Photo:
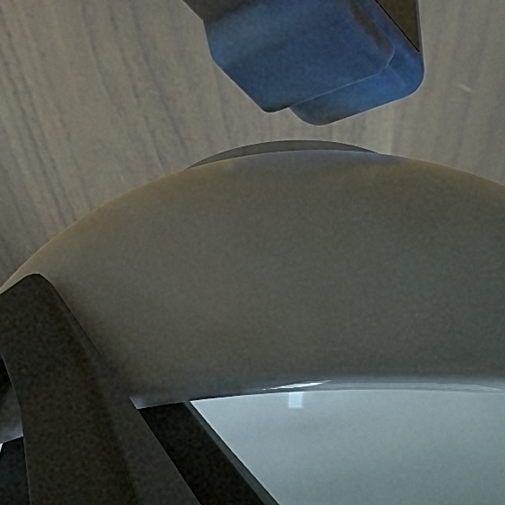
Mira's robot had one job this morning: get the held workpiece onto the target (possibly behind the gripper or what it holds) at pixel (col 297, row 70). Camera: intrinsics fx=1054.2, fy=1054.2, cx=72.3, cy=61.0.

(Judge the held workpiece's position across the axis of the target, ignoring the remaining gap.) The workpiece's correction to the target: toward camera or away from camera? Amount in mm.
Toward camera, 9.5 mm.
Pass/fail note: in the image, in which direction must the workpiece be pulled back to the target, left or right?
Right
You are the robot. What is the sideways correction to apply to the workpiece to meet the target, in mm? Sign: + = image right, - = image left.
+1.7 mm
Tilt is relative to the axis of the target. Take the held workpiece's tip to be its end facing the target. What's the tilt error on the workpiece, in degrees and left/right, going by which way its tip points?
7° left
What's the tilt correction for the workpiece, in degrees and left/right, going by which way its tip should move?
7° right
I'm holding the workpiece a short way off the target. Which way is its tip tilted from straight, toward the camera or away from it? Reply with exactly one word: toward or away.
toward
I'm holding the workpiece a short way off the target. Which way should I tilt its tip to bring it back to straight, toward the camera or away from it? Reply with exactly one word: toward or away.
away
